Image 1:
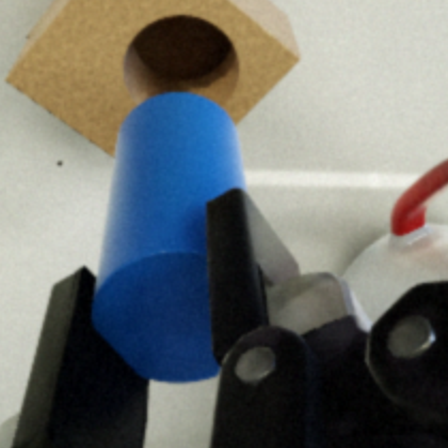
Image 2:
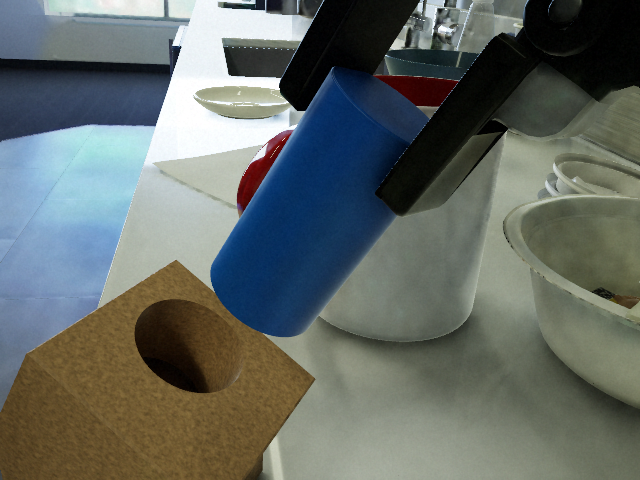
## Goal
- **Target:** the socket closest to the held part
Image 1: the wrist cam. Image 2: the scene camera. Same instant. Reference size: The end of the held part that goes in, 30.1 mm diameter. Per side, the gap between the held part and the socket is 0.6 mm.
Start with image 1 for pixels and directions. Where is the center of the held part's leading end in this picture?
[178, 147]
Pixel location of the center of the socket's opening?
[181, 71]
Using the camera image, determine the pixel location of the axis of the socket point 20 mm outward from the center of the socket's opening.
[179, 104]
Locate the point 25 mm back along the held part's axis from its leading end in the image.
[177, 208]
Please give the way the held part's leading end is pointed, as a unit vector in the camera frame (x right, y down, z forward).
[-0.02, -0.43, 0.90]
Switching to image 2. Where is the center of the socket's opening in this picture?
[191, 343]
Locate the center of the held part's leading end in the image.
[263, 292]
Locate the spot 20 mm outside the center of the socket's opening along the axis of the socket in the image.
[223, 296]
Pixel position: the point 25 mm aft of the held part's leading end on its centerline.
[312, 222]
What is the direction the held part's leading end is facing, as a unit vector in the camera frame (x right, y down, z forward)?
[-0.52, 0.70, 0.49]
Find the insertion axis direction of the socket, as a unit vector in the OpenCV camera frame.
[-0.51, 0.69, 0.51]
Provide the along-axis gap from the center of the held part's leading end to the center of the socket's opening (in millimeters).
25
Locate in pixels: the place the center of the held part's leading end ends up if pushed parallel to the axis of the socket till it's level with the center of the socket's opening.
[221, 349]
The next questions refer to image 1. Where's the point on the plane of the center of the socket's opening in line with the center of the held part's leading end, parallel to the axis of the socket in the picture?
[180, 101]
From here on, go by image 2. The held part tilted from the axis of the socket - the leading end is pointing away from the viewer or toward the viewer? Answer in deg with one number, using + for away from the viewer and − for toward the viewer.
-1.2
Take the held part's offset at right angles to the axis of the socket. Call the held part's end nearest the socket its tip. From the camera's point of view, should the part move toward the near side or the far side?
Toward the near side.
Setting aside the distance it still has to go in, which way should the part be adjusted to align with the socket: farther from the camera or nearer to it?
Nearer
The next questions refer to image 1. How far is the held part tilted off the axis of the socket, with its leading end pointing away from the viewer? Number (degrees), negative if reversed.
-0.5
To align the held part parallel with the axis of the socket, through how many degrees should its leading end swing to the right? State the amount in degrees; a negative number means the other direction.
1.2
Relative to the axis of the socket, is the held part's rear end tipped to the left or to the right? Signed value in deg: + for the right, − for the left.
1.2
